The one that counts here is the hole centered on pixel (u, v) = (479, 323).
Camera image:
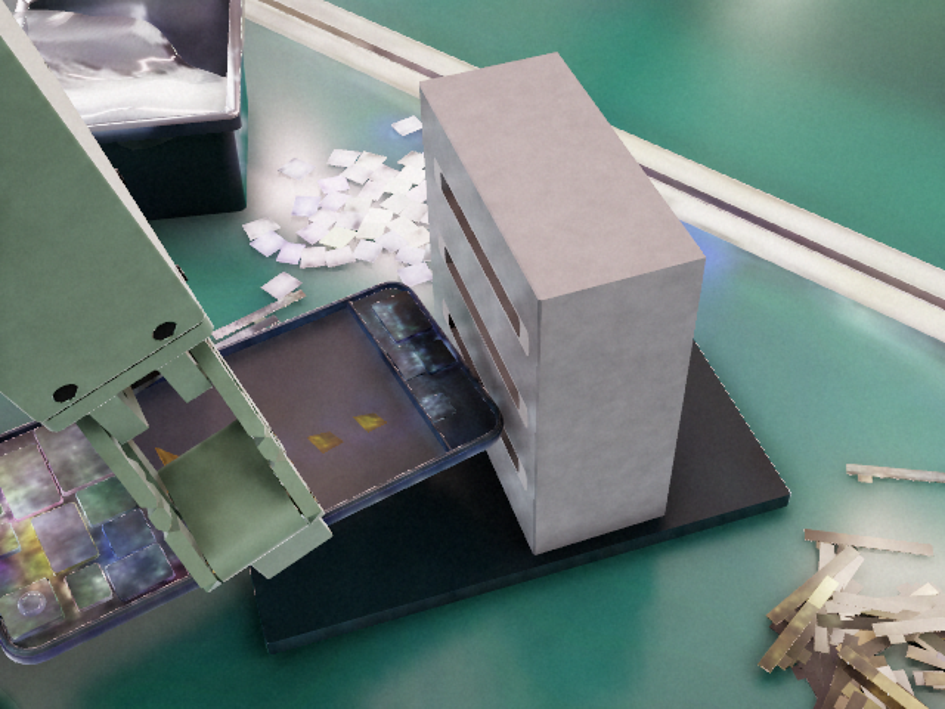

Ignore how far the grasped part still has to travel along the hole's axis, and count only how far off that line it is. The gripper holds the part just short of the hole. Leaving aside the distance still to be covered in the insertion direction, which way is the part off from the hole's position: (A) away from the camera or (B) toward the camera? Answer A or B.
A

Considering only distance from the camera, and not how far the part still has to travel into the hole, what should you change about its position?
Move it closer to the camera

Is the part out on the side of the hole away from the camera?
Yes

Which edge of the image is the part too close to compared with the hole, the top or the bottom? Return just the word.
bottom

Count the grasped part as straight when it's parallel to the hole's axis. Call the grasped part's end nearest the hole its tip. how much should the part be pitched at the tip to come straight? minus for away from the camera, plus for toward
+12°

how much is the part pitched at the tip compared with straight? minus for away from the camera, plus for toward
-12°

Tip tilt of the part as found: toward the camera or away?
As found, the tip is tilted 12° away from the camera.

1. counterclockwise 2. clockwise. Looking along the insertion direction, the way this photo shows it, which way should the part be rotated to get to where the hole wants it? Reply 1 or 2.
1

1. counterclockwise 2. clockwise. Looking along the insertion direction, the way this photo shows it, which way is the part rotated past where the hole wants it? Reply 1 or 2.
2

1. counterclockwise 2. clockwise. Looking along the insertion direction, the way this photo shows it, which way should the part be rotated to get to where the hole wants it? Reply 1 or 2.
1

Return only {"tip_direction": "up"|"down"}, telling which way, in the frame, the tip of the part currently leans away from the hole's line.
{"tip_direction": "up"}

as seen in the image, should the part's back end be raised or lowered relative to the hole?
it should be raised.

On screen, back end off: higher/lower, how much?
Lower, 8°
